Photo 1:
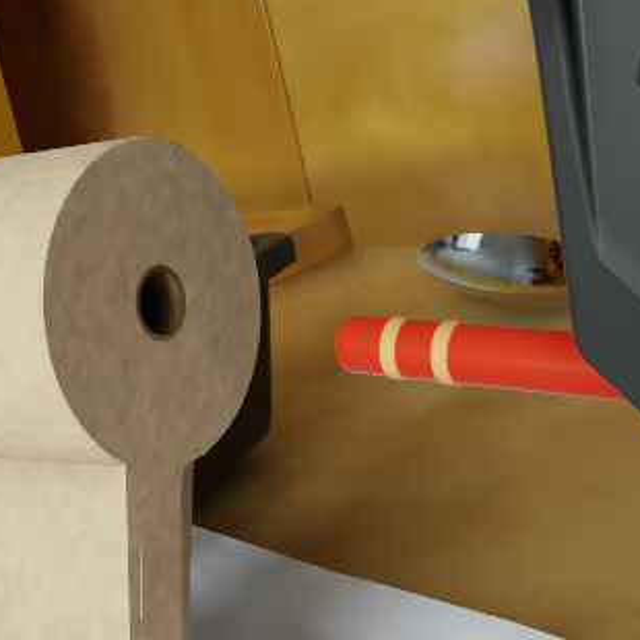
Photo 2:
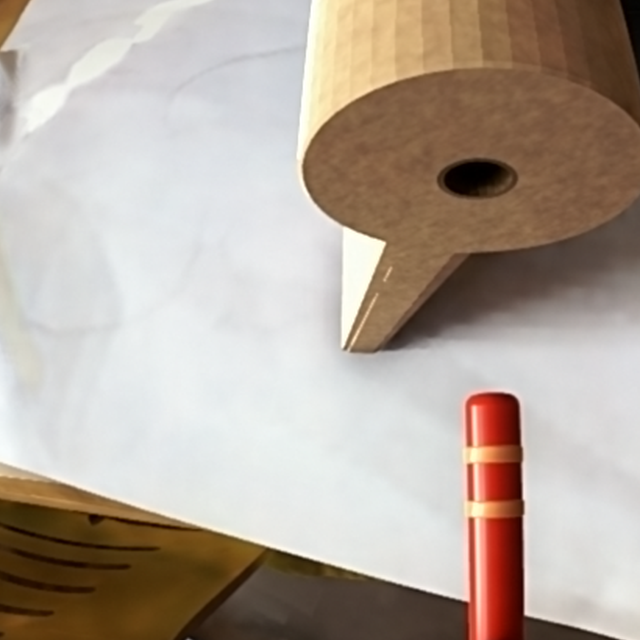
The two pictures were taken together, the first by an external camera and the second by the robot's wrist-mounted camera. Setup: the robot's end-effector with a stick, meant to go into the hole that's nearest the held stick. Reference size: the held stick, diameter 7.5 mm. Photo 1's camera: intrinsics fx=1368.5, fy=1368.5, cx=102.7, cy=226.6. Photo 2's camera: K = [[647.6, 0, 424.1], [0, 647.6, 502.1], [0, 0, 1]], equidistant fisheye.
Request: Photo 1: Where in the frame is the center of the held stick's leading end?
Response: (345, 342)
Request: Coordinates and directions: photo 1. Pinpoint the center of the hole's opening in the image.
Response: (161, 303)
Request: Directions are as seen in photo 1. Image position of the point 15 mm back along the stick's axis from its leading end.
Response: (456, 352)
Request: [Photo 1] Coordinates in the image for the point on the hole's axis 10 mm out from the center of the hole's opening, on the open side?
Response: (218, 300)
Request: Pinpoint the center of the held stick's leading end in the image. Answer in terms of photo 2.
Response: (491, 394)
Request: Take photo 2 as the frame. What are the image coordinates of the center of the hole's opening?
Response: (477, 179)
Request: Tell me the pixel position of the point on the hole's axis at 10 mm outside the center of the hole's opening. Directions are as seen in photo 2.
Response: (481, 245)
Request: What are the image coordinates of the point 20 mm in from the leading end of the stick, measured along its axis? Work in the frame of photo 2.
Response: (496, 549)
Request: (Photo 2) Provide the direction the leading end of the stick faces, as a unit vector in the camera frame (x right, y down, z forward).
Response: [-0.03, -1.00, -0.04]
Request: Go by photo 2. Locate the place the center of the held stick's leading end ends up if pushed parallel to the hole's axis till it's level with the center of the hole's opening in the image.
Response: (482, 203)
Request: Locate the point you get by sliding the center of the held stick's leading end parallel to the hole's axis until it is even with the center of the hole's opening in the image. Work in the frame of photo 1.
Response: (175, 345)
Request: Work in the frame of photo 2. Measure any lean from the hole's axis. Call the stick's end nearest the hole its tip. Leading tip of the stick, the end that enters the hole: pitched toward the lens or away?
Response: Toward the lens
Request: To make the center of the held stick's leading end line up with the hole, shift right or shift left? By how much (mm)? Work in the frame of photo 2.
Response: 1 mm left
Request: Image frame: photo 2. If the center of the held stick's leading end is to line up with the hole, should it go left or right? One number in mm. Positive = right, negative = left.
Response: -1
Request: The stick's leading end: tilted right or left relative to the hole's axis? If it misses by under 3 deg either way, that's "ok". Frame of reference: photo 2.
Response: ok
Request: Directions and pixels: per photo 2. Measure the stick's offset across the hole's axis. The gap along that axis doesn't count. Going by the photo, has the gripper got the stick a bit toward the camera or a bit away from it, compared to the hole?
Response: A bit away from the camera, 7 mm.
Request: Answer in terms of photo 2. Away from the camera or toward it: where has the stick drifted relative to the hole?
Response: Away from it
